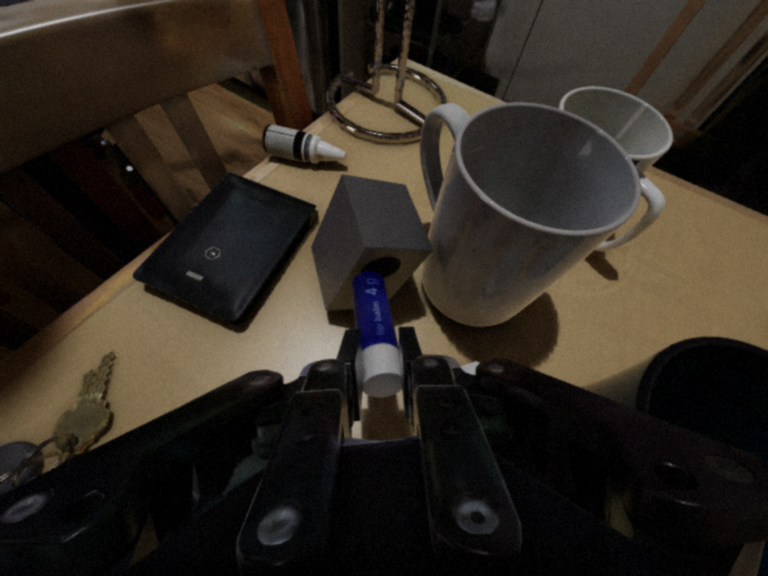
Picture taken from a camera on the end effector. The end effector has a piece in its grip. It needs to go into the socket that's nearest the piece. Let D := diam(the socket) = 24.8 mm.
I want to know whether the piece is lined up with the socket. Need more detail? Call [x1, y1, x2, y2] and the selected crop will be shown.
[270, 230, 460, 420]
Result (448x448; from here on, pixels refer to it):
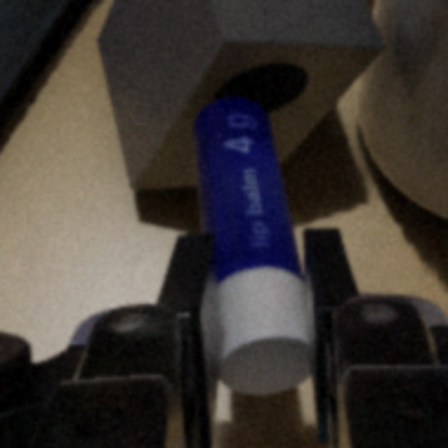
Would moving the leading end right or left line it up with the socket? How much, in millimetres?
10 mm right
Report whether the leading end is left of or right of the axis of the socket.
left
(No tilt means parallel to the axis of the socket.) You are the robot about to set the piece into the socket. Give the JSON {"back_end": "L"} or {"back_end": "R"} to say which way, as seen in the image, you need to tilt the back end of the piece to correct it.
{"back_end": "R"}
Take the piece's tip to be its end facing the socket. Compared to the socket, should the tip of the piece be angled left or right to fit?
Left.
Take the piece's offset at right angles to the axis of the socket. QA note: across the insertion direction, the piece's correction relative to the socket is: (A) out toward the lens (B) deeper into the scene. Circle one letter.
B
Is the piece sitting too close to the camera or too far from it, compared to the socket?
Too close
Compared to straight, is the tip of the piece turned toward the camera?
No
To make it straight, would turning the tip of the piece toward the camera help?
Yes
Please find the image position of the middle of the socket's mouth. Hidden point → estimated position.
[261, 91]
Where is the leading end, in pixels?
[231, 127]
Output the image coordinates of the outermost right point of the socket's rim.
[308, 76]
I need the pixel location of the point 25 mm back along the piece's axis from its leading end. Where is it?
[242, 200]
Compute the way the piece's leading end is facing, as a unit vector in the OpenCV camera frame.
[-0.14, -0.65, 0.75]
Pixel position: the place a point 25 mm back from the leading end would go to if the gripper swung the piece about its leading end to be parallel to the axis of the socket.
[259, 220]
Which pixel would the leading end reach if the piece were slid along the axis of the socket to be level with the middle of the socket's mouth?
[221, 95]
